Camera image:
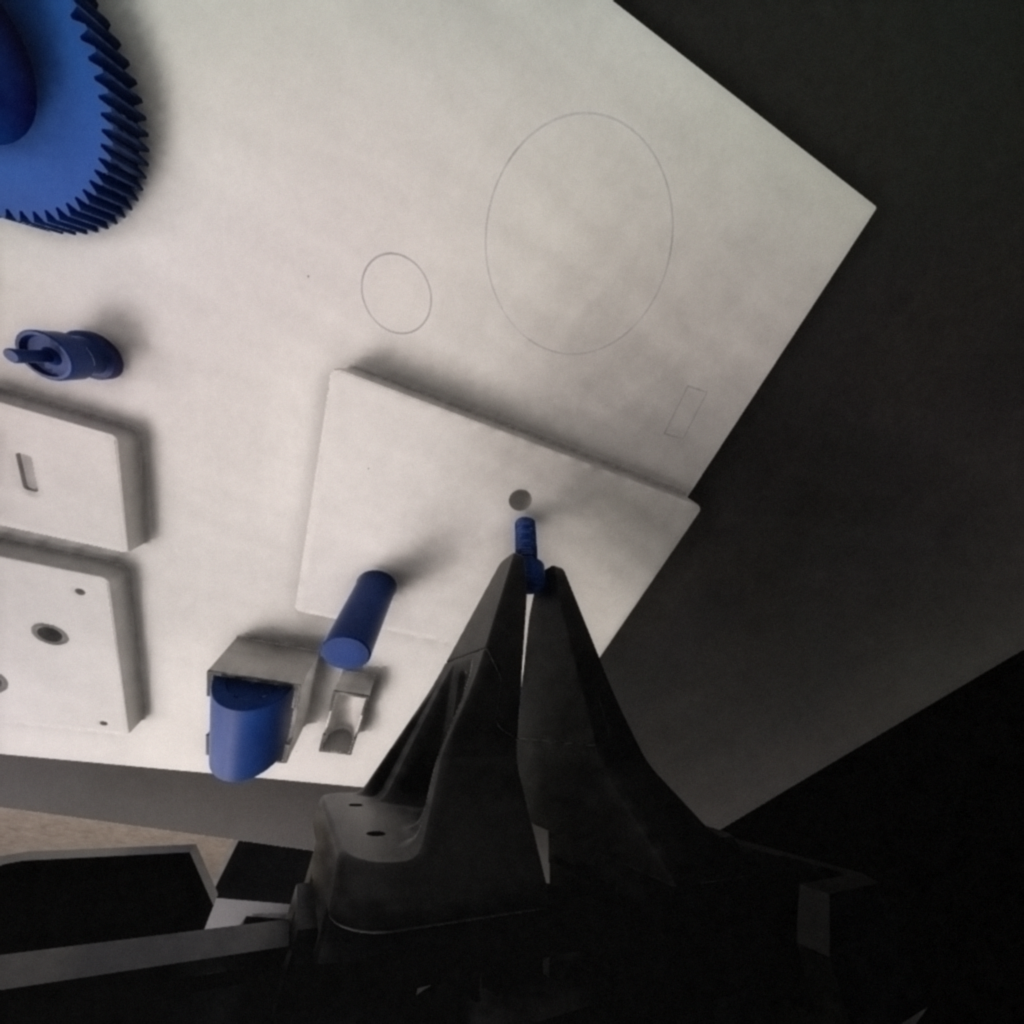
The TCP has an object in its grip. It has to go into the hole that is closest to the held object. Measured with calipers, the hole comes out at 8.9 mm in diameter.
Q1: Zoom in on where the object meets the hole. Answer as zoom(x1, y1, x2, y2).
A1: zoom(420, 440, 570, 590)
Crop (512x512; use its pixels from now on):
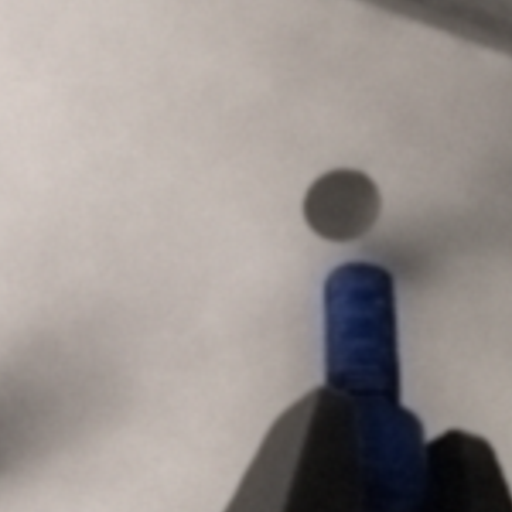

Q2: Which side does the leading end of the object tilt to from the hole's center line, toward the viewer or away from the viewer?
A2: Toward

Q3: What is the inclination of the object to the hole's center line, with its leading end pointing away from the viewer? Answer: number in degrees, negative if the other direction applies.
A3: -20.7

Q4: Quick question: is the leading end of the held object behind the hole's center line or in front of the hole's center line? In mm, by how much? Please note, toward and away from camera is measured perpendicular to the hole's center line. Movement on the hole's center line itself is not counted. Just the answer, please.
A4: 8.8 mm behind

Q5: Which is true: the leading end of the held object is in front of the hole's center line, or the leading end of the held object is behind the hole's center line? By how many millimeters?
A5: 8.8 mm behind

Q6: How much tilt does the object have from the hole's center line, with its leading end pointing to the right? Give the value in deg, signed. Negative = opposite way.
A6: +10.1

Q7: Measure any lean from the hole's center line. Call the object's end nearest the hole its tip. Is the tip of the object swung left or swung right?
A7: It's swung right.

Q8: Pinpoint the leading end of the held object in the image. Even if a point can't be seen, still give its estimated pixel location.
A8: (358, 282)

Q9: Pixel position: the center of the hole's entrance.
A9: (343, 206)

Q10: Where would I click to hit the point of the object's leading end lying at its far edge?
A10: (366, 303)

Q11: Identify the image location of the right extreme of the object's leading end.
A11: (393, 277)

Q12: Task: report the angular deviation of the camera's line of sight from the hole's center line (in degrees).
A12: 24.5

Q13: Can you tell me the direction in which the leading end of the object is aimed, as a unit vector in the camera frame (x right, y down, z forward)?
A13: [0.00, -0.74, 0.67]

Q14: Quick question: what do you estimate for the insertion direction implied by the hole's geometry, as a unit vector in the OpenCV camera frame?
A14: [-0.09, -0.43, 0.90]

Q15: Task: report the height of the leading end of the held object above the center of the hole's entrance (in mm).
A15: 2.6

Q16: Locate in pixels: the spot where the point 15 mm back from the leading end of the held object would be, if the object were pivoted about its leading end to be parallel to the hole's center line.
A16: (376, 347)

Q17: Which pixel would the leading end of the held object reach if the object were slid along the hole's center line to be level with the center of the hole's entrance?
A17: (355, 272)
